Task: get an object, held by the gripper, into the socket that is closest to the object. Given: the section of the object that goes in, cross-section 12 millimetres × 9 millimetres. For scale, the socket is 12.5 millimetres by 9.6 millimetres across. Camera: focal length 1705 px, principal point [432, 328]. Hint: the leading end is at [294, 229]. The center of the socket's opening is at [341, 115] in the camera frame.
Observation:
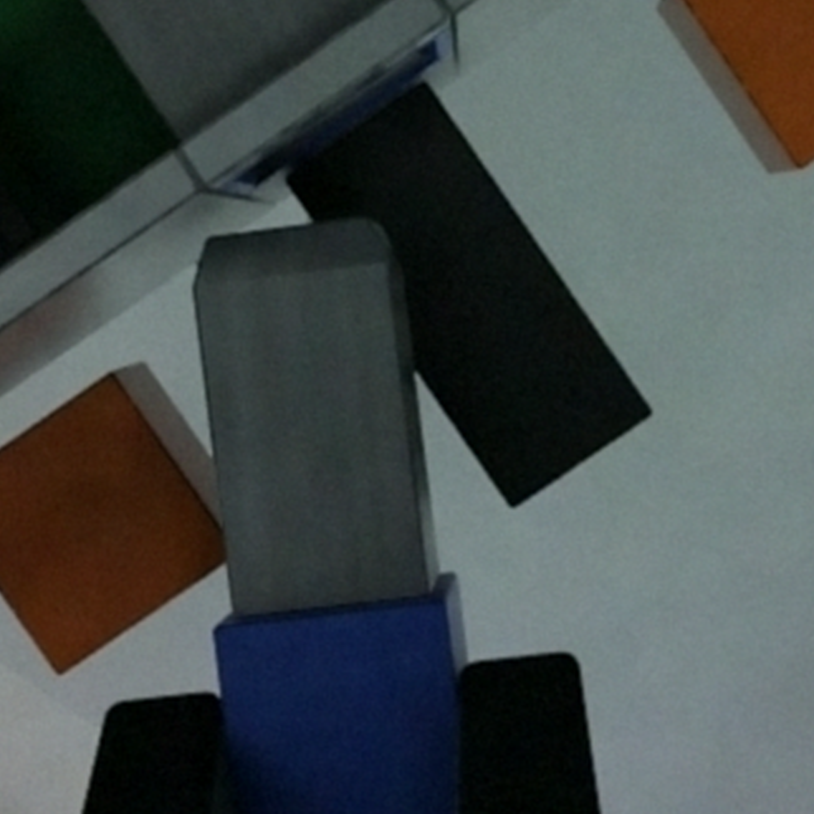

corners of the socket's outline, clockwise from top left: [243, 172], [426, 46], [431, 64], [264, 178]
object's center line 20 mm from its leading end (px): [334, 548]
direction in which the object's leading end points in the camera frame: [-0.12, -0.99, 0.01]
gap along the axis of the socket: 4.2 mm
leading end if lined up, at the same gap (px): [379, 171]
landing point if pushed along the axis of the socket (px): [256, 173]
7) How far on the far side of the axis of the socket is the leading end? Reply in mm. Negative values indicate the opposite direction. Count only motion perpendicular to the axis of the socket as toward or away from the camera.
-0.2
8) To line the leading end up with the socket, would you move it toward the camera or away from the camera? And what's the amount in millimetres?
away, 0.2 mm
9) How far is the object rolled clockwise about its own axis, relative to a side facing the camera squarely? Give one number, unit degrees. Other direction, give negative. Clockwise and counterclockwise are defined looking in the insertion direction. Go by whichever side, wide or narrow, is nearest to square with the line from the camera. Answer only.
-8.1
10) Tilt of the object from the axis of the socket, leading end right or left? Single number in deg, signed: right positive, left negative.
27.1
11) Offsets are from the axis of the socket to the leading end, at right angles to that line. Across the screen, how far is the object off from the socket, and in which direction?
6.4 mm to the left
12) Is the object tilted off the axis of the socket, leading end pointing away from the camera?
yes
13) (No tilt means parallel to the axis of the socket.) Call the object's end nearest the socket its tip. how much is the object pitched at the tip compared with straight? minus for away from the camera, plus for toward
-2.2°
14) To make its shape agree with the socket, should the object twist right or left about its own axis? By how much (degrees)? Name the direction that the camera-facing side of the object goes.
right, 1.3 deg
